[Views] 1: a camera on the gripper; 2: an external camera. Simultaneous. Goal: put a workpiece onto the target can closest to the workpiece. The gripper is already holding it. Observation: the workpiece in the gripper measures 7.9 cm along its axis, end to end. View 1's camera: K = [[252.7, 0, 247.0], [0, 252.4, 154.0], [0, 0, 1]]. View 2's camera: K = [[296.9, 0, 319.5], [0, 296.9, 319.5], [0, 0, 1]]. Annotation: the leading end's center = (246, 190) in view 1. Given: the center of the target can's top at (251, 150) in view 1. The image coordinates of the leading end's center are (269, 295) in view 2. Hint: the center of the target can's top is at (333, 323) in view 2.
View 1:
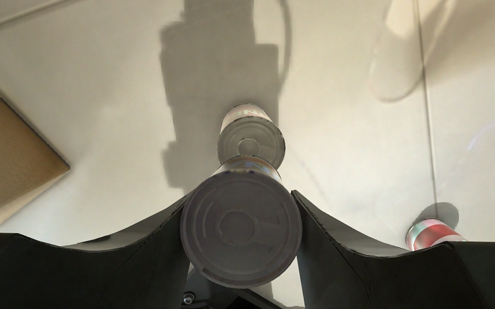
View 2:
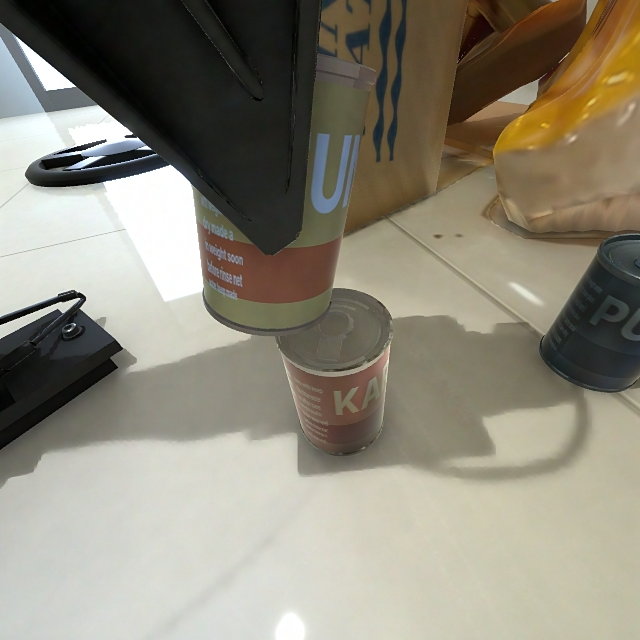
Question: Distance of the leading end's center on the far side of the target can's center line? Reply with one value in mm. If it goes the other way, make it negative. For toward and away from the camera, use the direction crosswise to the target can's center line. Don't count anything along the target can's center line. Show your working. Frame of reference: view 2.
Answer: View 2: leading end at (269, 295), target can at (333, 323)
View 1: leading end at (246, 190), target can at (251, 150)
Let g be the gap along the axis, d the offset away from view 2's camera, and s the offset to the right in view 2
s ≈ -25.5 mm
In view 2 it looks 14.2 mm out along the axis: 0.72 g + 0.69 d + 0.09 s = 14.2
In view 1 it looks -10.1 mm across the axis (right is positive): -0.99 d + 0.11 s = -10.1
Solving: g = 15.8 mm, d = 7.4 mm
Final answer: +7.4
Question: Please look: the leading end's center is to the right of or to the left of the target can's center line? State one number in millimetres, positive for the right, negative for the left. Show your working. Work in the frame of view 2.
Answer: Leading end at (269, 295), target can at (333, 323)
Gap along the axis ≈ 16.0 mm
Pushed straight on, it lands at (276, 322)
Its miss has a component of 55.5 px to the left
Scale that way ≈ 2.17 px/mm
Offset = 55.5 / 2.17 = 25.6 mm
Final answer: -25.6
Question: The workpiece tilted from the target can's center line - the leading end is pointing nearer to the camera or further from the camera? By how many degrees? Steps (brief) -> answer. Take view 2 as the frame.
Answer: Leading end at (269, 295)
10 mm back along its center line: (270, 275)
If it were straight, that would be at (264, 276)
The difference has a component of 0.7 px further from the camera
At about 1.37 px/mm, that's 0.7 / 1.37 = 0.5 mm
Its rear end leans asin(0.5 / 10) = 3° that way, so its leading end points nearer to the camera
Final answer: nearer, 3°
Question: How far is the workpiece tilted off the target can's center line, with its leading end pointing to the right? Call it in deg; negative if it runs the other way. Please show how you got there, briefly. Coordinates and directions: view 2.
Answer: Leading end at (269, 295)
10 mm back along its center line: (270, 275)
If it were straight, that would be at (264, 276)
The difference has a component of 6.0 px to the right
At about 2.46 px/mm, that's 6.0 / 2.46 = 2.4 mm
Its rear end leans asin(2.4 / 10) = 14° that way, so its leading end points to the left
Final answer: -14
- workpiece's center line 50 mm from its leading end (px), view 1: (244, 210)
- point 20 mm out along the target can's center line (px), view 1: (253, 158)
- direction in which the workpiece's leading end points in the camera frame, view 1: [0.03, -0.08, 1.00]
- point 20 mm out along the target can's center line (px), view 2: (330, 288)
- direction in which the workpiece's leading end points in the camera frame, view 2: [-0.14, 0.78, 0.61]
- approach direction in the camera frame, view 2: [0.09, 0.72, 0.68]
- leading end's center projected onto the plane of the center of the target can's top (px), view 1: (245, 181)
